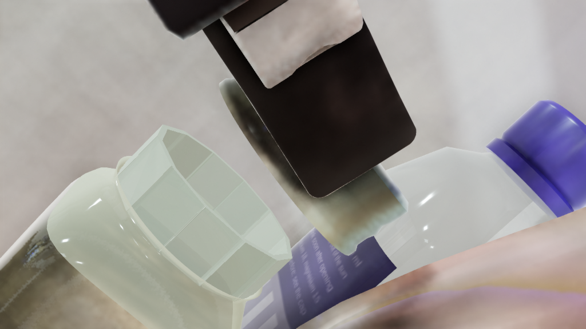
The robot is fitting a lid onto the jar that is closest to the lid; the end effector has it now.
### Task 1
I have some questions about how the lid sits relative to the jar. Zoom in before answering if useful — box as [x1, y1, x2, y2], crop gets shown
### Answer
[70, 19, 380, 329]
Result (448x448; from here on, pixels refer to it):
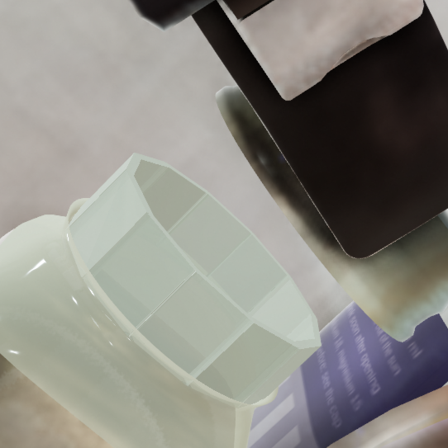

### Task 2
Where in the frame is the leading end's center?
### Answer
x=312, y=216

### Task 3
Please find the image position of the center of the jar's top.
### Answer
x=227, y=248

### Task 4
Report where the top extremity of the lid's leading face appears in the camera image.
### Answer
x=218, y=92

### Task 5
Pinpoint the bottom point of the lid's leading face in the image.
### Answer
x=404, y=338

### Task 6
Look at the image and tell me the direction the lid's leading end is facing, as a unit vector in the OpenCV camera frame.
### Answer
[-0.80, 0.59, 0.12]

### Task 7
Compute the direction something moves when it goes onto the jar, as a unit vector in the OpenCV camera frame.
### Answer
[-0.71, 0.69, 0.15]

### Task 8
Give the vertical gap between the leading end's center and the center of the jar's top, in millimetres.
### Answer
12.0

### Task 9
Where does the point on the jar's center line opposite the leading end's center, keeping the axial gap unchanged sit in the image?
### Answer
x=285, y=192

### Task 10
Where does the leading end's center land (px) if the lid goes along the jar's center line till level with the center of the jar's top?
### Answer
x=254, y=272

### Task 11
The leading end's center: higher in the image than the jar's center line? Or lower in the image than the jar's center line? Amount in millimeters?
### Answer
5.1 mm lower

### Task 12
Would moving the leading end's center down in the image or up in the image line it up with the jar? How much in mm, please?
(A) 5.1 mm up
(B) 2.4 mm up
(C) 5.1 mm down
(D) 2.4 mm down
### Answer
A

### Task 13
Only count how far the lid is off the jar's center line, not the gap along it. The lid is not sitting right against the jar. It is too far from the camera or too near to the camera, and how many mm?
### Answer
Too far from the camera, by 1.6 mm.

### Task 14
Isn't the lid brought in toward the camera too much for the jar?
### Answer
No

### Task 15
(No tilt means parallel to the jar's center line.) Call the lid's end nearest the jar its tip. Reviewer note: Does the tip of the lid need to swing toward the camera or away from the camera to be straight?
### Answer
The tip needs to swing 2° away from the camera.

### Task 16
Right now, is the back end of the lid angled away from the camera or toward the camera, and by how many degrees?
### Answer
Away from the camera, 2 degrees

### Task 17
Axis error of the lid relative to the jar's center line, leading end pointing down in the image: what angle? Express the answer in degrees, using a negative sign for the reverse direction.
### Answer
-7

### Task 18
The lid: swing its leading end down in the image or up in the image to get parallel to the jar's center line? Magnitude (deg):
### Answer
7° down
